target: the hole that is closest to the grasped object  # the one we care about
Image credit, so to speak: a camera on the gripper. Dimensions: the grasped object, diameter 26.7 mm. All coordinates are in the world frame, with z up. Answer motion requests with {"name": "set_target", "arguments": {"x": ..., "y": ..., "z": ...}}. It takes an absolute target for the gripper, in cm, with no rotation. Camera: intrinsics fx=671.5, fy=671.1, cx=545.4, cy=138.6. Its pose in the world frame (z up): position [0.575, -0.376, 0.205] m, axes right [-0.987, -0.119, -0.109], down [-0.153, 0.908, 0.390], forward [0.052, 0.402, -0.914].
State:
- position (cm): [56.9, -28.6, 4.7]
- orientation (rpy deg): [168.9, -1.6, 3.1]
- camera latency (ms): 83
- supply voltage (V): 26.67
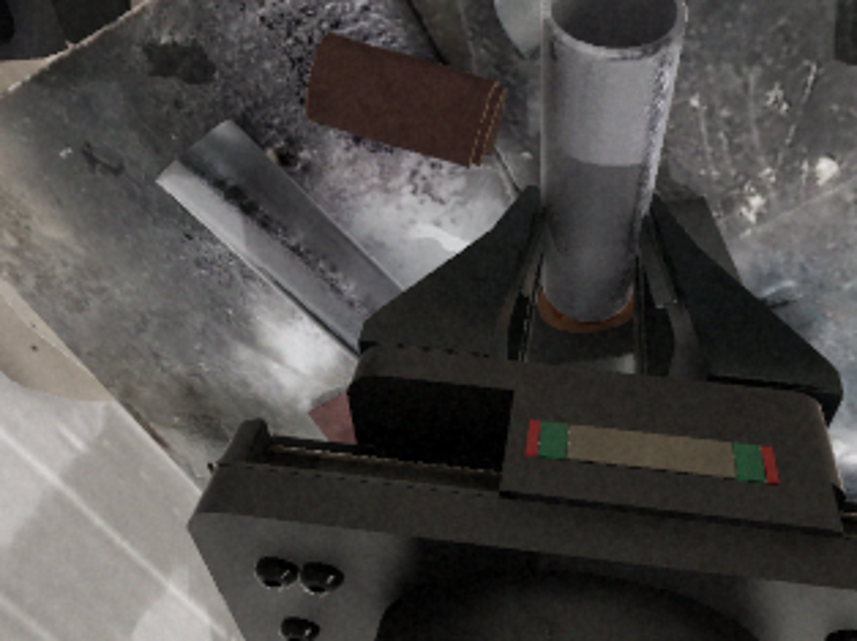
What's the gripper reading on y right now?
-28.6
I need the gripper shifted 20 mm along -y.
{"name": "set_target", "arguments": {"x": 56.9, "y": -30.6, "z": 4.7}}
